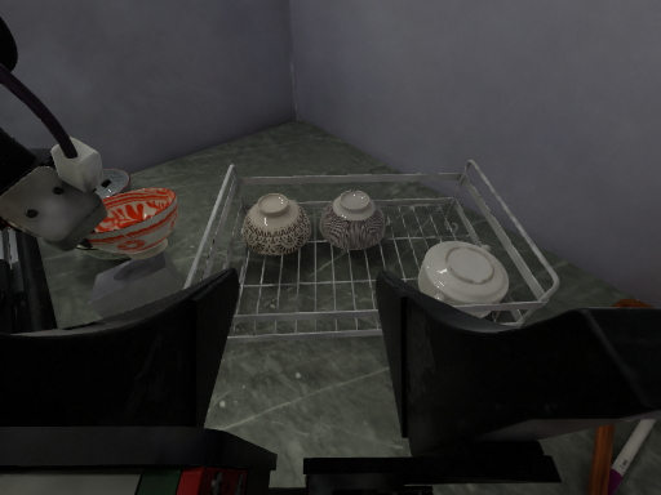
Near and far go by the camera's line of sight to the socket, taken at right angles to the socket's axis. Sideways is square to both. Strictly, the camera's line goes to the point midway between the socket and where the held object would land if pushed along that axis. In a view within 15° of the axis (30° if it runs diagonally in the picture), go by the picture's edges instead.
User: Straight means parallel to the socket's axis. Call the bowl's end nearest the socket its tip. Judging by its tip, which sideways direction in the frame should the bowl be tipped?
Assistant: Right
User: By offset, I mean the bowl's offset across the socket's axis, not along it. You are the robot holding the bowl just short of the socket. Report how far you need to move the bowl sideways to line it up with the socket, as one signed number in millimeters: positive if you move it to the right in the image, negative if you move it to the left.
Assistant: -27.7 mm
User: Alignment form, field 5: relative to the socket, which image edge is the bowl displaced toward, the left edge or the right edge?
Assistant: Right edge
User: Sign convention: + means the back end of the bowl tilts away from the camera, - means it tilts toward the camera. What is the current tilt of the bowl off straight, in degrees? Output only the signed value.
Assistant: -10
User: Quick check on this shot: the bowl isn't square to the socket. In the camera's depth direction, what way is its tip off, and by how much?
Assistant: Away from the camera, 10°
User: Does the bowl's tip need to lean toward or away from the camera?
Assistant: It needs to lean toward the camera.
